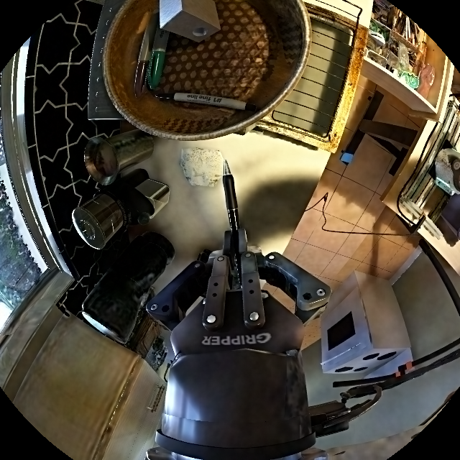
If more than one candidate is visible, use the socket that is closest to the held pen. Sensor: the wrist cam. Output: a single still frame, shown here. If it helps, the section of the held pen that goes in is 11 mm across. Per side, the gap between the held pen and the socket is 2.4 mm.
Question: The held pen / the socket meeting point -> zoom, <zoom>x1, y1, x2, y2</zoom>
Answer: <zoom>90, 0, 350, 260</zoom>
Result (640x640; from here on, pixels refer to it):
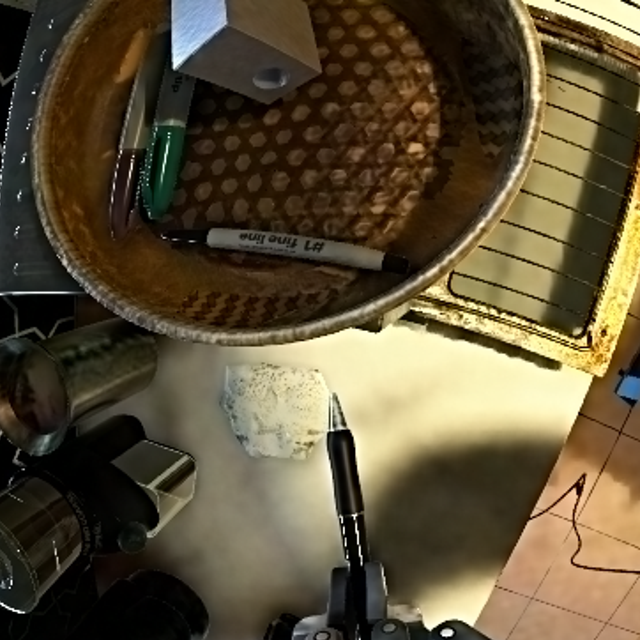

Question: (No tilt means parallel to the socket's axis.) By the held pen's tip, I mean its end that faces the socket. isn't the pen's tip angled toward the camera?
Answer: no

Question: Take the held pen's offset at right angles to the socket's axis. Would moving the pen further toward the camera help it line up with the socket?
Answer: Yes

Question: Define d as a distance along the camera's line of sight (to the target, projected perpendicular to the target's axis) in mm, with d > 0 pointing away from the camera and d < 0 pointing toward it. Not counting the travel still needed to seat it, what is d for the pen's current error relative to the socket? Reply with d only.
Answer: 3.4

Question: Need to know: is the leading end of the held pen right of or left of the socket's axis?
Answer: right
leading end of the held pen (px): (332, 393)
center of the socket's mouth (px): (271, 78)
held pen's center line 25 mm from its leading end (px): (342, 456)
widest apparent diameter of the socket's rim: 37 px
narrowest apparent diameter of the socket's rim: 20 px
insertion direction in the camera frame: [-0.15, -0.94, -0.31]
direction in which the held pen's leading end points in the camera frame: [-0.15, -0.95, -0.26]
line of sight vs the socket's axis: 48.2°
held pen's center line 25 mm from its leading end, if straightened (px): (342, 455)
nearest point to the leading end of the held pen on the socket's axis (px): (320, 394)
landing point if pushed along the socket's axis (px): (282, 81)
